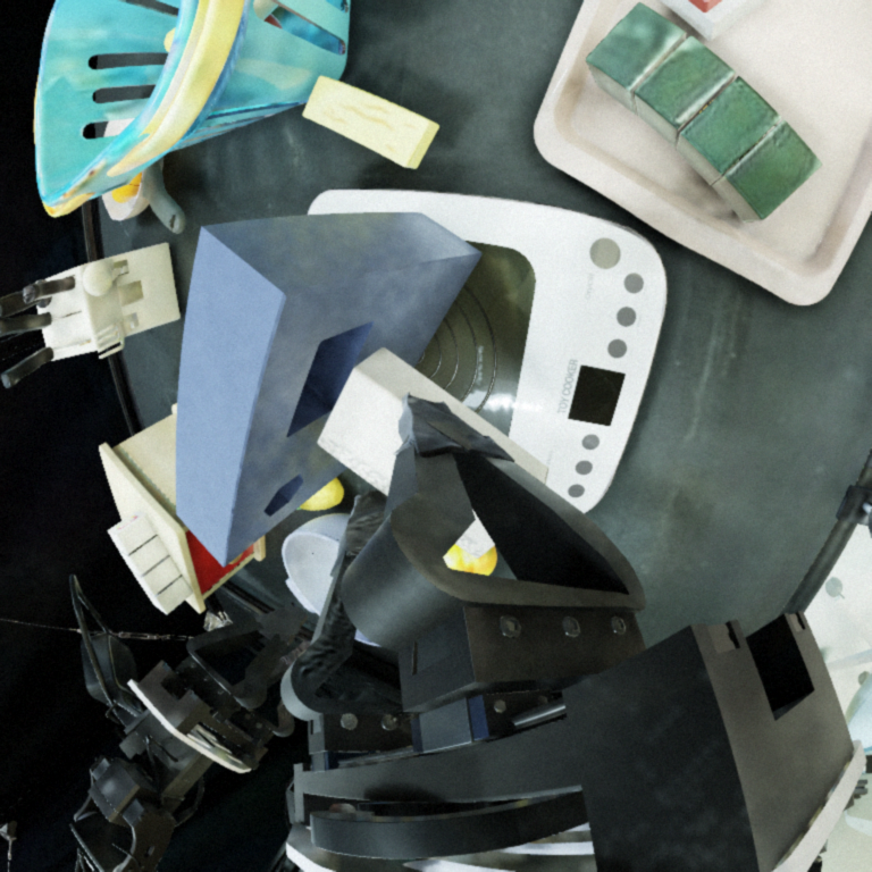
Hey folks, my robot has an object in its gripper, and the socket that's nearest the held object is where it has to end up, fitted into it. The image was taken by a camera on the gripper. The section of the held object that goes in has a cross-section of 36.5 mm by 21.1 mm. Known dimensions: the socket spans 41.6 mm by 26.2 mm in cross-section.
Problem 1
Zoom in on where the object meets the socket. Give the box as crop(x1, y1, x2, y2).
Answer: crop(250, 290, 440, 480)
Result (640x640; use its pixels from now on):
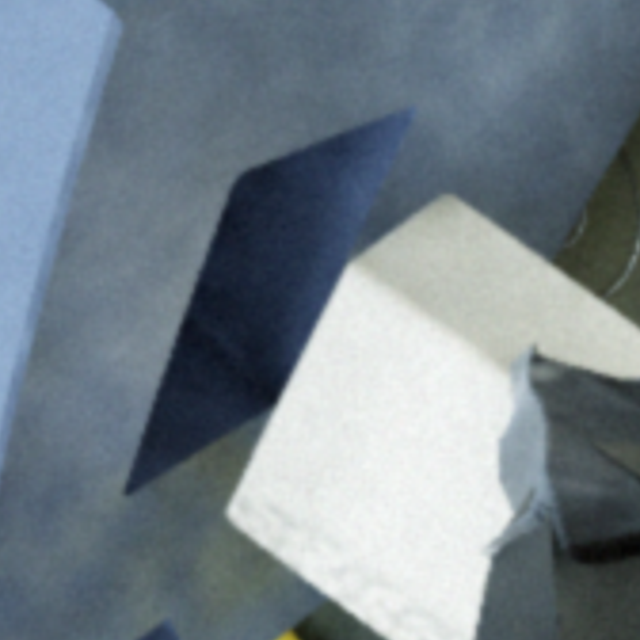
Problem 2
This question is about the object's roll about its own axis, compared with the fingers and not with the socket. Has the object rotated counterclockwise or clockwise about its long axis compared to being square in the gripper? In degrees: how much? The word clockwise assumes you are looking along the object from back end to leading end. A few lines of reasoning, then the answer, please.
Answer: Across its leading end, its midline runs from [271, 471] to [400, 221]
Square in the fingers, that would run from [269, 473] to [402, 219]
So it's rolled about 1° counterclockwise
So: 1 degree counterclockwise
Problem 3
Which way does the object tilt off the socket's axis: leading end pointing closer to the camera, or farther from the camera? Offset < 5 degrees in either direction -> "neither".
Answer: closer
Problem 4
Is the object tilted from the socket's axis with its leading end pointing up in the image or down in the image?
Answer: down
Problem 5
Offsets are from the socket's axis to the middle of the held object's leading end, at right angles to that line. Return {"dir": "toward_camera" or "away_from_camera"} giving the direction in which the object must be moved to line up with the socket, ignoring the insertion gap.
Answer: {"dir": "toward_camera"}
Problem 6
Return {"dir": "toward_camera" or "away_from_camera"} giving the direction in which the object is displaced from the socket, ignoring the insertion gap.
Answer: {"dir": "away_from_camera"}
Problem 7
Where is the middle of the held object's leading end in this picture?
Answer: [329, 355]
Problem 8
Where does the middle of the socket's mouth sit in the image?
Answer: [263, 304]
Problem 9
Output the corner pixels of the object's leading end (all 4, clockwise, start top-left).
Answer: [345, 260], [448, 186], [318, 427], [219, 519]
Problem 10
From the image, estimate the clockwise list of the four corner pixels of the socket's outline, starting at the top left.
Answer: [236, 174], [420, 103], [284, 399], [120, 500]
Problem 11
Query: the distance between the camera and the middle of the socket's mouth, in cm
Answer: 14.1 cm
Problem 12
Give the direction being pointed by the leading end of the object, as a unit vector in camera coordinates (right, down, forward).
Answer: [-0.81, -0.59, -0.02]
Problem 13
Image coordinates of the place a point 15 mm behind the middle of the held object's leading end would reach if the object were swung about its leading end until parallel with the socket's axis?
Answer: [437, 447]
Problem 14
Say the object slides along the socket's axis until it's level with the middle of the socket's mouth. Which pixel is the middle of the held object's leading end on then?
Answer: [294, 324]
